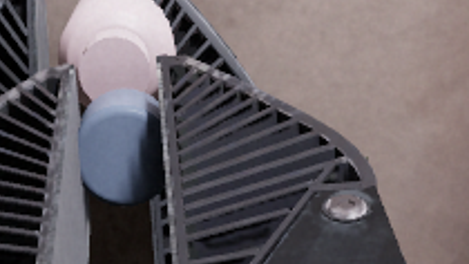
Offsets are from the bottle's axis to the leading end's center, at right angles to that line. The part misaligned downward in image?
Yes
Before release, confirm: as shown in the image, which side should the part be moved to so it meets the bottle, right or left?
Left
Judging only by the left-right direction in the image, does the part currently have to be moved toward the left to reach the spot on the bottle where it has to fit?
Yes
